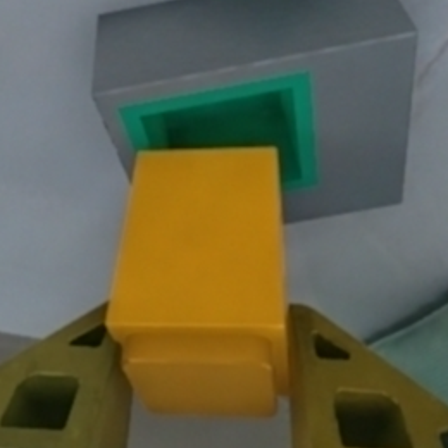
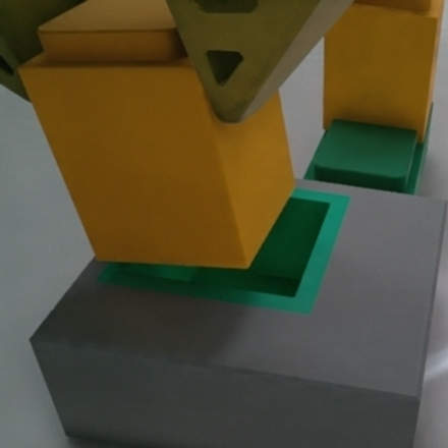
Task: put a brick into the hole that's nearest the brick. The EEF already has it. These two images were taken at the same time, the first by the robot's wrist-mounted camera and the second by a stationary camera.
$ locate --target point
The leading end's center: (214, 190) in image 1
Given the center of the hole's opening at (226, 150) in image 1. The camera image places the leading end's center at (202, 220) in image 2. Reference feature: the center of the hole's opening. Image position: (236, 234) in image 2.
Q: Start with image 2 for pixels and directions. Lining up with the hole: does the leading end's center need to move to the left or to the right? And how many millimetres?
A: 6.8 mm right
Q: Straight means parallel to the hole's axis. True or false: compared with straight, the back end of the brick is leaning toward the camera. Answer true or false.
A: false
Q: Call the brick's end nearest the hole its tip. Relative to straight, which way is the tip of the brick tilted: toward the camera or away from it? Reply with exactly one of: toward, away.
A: toward
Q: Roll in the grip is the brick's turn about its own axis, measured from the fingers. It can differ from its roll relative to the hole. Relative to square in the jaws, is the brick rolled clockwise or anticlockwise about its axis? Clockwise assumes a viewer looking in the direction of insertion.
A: Anticlockwise
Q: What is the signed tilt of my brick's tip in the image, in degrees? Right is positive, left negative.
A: 8°
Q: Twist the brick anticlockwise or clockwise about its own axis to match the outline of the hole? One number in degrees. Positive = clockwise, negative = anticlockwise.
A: -2
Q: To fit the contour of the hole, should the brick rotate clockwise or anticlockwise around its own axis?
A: Anticlockwise
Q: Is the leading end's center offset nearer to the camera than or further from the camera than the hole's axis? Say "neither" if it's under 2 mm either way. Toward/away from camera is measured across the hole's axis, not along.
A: Nearer
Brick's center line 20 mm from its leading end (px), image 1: (209, 269)
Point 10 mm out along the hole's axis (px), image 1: (232, 184)
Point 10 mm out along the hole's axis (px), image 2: (233, 196)
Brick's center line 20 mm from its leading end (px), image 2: (177, 132)
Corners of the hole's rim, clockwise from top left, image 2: (188, 181), (331, 202), (294, 297), (124, 271)
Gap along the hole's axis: 6.8 mm
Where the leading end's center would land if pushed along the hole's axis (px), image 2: (206, 246)
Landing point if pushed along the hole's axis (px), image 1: (211, 167)
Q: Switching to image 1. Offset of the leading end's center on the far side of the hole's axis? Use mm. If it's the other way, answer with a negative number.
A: 6.2
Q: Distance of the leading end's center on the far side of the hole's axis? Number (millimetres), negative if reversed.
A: 6.2
